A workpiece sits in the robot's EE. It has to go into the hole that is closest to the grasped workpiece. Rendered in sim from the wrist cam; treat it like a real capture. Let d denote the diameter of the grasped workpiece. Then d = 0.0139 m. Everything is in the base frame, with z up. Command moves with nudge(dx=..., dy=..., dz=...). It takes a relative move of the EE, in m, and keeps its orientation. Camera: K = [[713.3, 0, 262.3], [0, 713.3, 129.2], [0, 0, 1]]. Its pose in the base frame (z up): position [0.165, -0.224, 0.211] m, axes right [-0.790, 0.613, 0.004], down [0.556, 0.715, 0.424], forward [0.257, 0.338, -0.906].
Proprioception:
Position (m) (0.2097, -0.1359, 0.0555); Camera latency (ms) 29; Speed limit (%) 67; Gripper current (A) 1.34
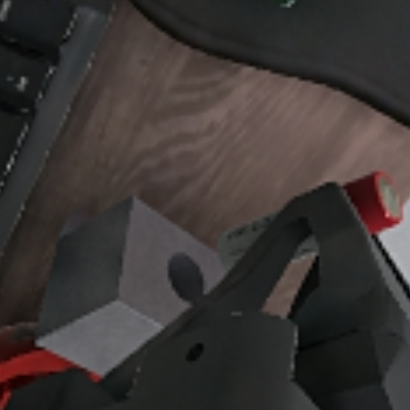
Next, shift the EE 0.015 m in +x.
nudge(dx=0.0150, dy=0.0000, dz=0.0000)

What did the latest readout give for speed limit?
67%
